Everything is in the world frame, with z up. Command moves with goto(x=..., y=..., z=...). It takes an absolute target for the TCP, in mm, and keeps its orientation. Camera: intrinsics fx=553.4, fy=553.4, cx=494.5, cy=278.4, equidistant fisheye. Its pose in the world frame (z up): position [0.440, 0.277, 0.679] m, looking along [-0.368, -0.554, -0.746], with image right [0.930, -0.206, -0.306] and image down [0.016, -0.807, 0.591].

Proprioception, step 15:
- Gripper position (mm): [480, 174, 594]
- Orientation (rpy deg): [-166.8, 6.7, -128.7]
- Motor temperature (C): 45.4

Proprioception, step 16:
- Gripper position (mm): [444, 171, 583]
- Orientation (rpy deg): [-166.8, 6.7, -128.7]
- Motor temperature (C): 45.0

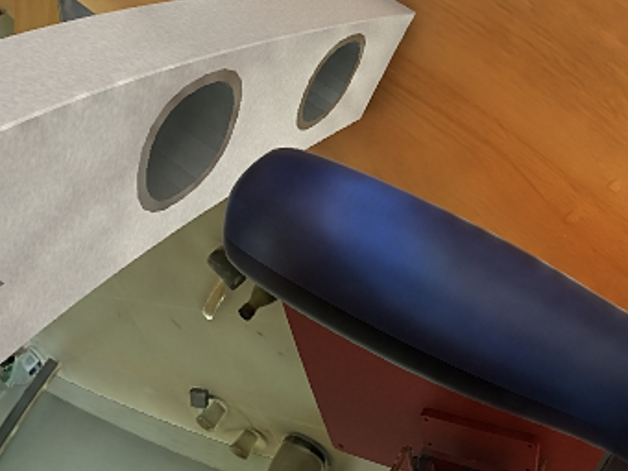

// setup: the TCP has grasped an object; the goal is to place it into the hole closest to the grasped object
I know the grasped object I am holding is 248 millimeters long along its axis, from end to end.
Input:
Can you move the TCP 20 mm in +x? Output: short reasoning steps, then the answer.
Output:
Now at [444, 171, 583]
Move by [20, 0, 0]
x: 444 + 20 = 464
y: 171 + 0 = 171
z: 583 + 0 = 583
Final answer: goto(x=464, y=171, z=583)

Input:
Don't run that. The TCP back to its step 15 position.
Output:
goto(x=480, y=174, z=594)

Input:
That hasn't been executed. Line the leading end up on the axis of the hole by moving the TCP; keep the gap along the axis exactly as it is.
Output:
goto(x=437, y=163, z=568)
